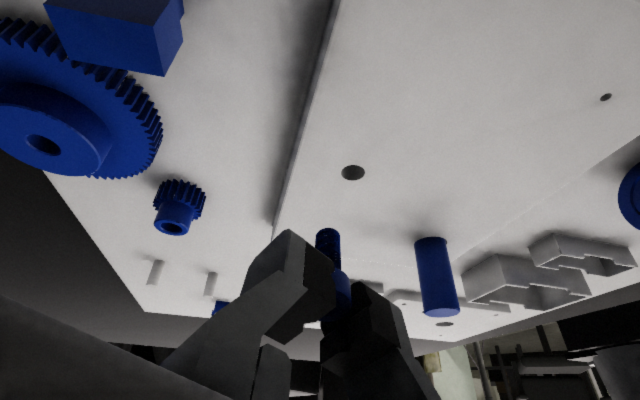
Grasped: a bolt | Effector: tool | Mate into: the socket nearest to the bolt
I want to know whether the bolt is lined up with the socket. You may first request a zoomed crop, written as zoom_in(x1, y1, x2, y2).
zoom_in(260, 150, 410, 300)
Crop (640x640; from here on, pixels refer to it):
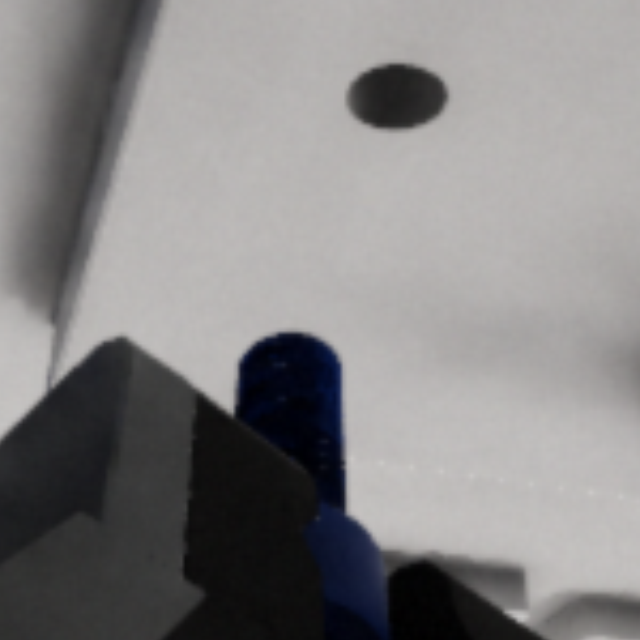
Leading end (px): [289, 371]
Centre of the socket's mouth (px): [396, 98]
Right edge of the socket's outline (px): [446, 98]
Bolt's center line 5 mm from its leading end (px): [289, 413]
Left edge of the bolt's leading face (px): [237, 372]
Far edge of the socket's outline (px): [394, 130]
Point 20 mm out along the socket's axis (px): [402, 286]
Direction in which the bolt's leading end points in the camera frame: [0.03, -0.52, 0.85]
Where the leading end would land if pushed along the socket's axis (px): [296, 85]
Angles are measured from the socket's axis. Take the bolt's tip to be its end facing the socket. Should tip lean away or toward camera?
toward
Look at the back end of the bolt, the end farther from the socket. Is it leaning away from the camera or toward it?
Toward it
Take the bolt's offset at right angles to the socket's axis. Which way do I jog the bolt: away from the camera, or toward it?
away
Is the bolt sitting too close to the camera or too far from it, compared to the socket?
Too close
